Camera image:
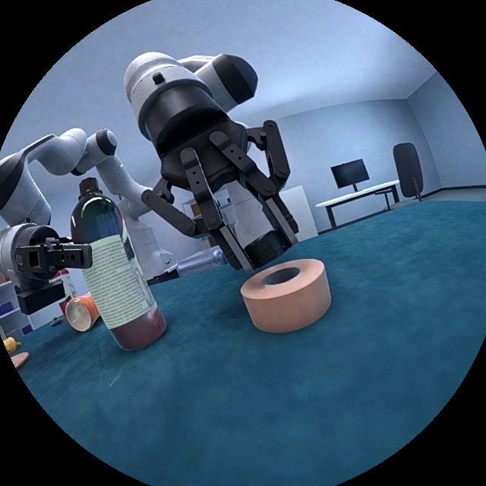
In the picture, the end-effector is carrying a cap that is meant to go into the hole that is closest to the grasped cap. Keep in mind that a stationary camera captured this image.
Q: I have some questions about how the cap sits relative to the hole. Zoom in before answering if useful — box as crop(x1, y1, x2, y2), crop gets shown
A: crop(220, 200, 320, 300)
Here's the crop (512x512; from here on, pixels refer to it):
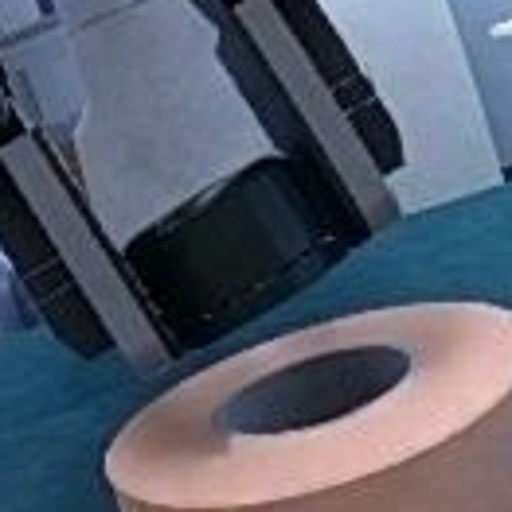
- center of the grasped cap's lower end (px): [266, 302]
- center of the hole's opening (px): [315, 387]
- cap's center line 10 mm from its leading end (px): [232, 246]
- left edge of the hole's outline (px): [220, 418]
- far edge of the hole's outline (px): [305, 359]
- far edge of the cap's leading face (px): [267, 293]
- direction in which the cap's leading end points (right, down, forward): [0.52, 0.85, -0.08]
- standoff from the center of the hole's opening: 16 mm
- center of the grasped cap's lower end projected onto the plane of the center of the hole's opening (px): [298, 396]
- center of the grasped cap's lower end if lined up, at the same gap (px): [284, 294]
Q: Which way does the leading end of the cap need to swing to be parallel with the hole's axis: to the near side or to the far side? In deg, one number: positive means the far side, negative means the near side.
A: 8
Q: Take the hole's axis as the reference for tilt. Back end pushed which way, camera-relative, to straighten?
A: Toward the camera.
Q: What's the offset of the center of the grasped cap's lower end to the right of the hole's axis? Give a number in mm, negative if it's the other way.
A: -3
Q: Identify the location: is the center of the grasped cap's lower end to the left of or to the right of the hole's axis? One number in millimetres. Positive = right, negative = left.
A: -3
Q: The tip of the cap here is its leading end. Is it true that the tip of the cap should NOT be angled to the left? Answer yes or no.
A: no
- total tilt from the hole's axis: 15°
